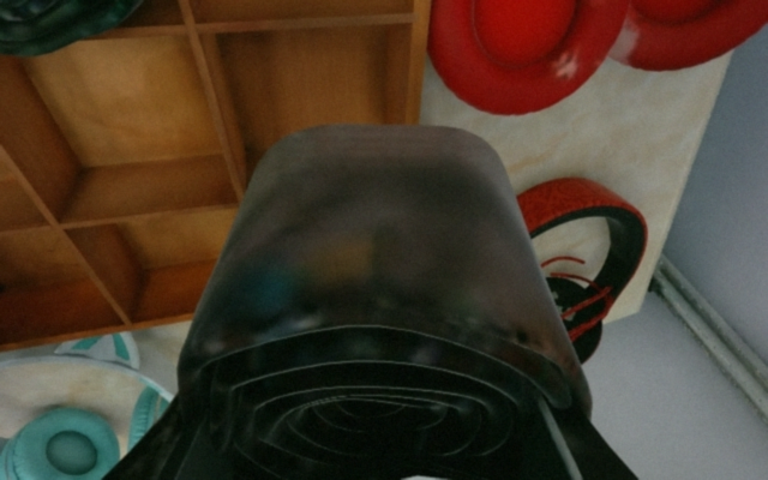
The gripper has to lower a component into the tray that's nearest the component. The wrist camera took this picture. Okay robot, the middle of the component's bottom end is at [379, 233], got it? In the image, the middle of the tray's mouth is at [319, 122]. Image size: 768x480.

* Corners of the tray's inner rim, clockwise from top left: [198, 33], [413, 22], [400, 182], [244, 202]
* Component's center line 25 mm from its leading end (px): [378, 291]
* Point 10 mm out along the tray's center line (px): [322, 134]
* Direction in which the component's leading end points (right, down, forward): [0.00, -0.69, 0.72]
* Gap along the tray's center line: 74.4 mm
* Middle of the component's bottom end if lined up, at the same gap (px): [347, 238]
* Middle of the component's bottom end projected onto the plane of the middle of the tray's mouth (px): [342, 119]
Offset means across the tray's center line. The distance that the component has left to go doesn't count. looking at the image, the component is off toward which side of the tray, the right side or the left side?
the right side
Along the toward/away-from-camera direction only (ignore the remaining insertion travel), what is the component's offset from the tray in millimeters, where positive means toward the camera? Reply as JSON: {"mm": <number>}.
{"mm": -1.7}
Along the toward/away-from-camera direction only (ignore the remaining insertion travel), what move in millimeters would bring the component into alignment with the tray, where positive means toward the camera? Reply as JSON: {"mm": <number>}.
{"mm": 1.7}
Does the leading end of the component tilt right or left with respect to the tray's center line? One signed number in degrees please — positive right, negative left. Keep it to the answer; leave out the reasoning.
+12
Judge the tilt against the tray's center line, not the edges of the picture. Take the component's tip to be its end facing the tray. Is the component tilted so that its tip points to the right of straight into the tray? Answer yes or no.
yes
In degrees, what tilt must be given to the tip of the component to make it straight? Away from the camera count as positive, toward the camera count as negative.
-5°
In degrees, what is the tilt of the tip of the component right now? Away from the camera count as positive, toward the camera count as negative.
+5°
